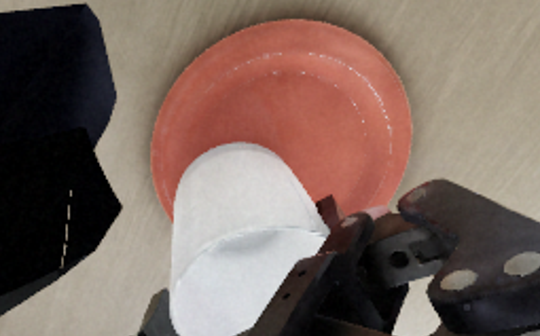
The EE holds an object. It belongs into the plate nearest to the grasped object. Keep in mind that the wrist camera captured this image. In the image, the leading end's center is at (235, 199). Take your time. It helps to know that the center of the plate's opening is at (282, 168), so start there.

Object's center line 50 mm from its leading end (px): (248, 253)
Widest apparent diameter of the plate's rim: 222 px
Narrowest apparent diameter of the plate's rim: 194 px
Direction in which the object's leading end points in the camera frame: [-0.07, -0.59, 0.80]
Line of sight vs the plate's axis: 27°
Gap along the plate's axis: 3.6 mm
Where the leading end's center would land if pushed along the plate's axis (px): (234, 196)
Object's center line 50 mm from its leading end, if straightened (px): (246, 252)
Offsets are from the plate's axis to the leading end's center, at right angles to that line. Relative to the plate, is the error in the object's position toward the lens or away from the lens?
Away from the lens
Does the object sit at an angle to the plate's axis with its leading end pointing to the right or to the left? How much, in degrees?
Left, 1°
